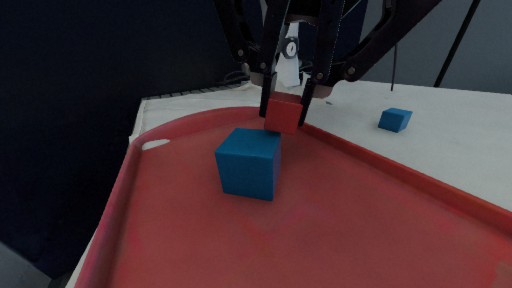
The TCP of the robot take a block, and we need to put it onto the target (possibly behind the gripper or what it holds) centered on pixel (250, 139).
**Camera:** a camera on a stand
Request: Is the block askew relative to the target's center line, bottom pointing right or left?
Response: Left
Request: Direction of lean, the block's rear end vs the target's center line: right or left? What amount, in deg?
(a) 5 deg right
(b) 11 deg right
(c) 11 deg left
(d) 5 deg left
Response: b
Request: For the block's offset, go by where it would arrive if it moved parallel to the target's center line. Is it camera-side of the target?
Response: No.
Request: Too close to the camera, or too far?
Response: Too far.
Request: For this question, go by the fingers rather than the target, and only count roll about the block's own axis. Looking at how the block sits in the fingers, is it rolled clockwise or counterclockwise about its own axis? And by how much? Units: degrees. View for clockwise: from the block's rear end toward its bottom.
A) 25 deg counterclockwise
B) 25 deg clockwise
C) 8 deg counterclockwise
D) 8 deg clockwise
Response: C
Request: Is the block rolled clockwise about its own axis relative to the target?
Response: No
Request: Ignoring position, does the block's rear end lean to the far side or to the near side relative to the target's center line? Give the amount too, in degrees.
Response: Near side, 4 deg
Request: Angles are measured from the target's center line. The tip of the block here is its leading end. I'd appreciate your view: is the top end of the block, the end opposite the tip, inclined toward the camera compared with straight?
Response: Yes
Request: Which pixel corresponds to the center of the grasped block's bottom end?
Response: (279,126)
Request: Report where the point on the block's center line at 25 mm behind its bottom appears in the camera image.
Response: (285,101)
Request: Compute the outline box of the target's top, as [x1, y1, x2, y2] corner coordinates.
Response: [213, 127, 281, 157]
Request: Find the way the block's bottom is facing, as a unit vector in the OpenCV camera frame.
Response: [-0.12, 0.83, 0.55]
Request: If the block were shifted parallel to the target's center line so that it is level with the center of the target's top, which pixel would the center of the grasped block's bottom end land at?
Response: (279,130)
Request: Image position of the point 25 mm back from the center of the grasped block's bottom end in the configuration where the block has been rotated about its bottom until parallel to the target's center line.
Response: (279,100)
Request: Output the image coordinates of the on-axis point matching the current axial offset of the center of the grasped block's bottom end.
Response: (250,134)
